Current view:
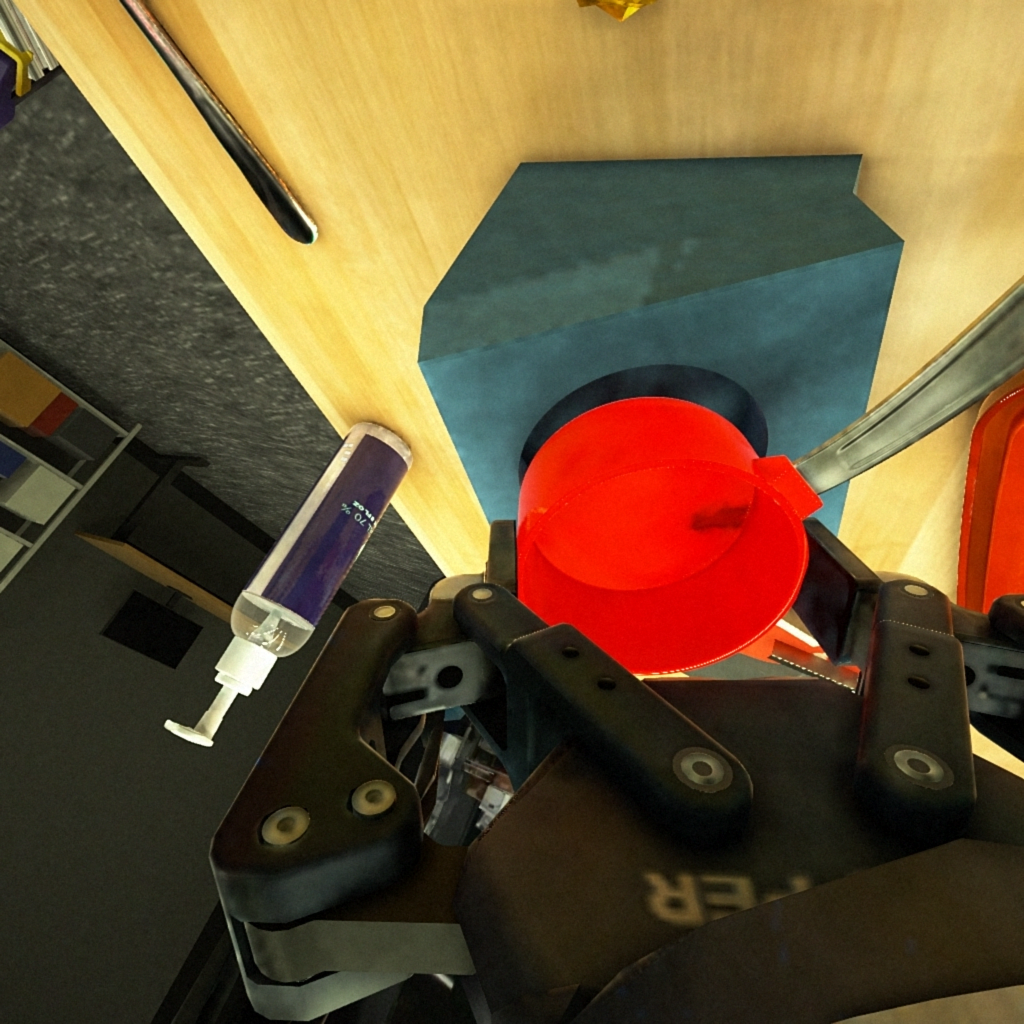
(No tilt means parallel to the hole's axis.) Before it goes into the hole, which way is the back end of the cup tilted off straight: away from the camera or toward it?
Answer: The back end is tilted 12° toward the camera.
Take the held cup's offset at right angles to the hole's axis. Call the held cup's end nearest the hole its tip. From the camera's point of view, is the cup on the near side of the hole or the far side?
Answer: The far side.
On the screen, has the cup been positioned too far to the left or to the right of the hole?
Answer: It has been positioned too far to the left.
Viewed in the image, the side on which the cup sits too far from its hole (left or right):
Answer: Left
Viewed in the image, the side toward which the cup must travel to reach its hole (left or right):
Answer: Right
